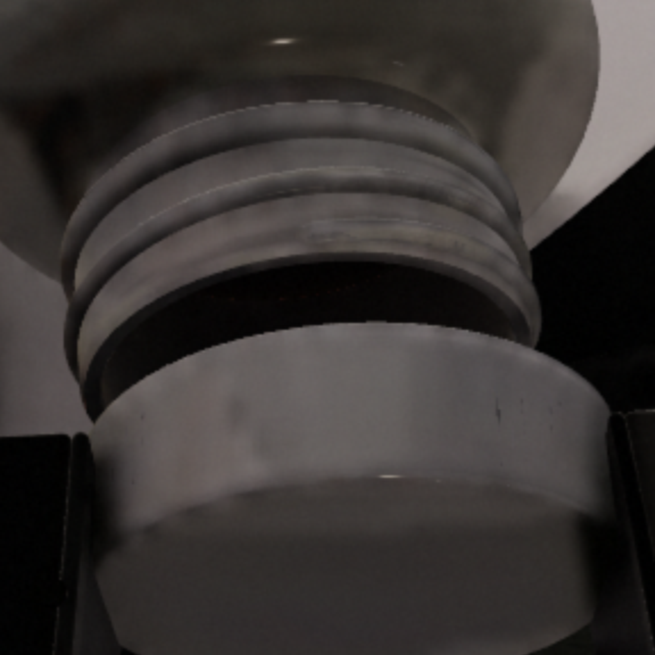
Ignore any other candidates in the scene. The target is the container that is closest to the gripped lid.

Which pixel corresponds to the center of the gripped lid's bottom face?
(352, 460)

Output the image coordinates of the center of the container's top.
(312, 378)

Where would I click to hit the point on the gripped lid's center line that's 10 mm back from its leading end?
(359, 582)

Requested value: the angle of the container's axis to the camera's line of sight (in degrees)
60 degrees

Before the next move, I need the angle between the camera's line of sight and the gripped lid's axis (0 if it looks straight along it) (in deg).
63 degrees

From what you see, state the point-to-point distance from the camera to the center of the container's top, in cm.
12.1 cm

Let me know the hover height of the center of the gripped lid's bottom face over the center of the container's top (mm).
6.1 mm

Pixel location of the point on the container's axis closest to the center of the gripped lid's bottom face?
(322, 449)

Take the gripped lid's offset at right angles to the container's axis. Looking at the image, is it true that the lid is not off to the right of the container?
No

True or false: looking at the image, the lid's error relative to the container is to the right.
True

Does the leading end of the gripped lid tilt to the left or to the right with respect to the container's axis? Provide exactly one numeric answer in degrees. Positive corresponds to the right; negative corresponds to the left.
5

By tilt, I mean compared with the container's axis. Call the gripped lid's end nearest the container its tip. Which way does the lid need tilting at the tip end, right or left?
Left

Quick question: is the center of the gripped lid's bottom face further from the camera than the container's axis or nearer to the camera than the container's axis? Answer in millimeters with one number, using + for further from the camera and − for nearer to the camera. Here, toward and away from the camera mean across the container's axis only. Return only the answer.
2.4

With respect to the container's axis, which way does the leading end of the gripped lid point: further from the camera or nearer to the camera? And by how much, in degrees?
0 degrees

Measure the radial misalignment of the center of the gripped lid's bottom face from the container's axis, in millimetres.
3.2 mm
